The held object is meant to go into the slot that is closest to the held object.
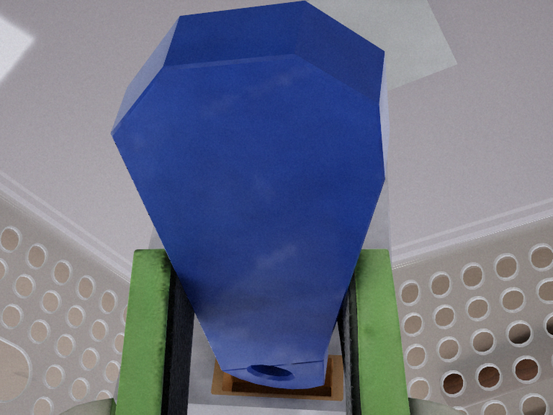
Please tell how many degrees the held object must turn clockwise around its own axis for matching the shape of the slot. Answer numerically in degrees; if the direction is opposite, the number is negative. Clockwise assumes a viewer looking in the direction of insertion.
-5.5
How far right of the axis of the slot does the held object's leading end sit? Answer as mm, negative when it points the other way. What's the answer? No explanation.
-0.6
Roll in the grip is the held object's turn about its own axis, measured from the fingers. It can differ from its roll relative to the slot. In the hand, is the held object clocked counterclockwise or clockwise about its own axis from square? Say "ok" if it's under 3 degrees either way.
Clockwise
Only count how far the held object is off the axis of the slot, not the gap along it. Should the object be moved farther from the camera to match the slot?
Yes
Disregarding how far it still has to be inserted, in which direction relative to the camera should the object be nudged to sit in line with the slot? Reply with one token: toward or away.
away
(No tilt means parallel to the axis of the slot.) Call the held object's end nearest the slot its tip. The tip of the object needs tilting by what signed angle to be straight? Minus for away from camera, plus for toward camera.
+8.4°
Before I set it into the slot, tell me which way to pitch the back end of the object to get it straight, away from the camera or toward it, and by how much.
Away from the camera by 8.4°
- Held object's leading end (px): [275, 372]
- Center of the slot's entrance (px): [278, 374]
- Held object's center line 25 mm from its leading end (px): [271, 337]
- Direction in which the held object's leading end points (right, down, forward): [0.03, 0.51, 0.86]
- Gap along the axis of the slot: 2.7 mm
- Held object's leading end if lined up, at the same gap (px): [277, 369]
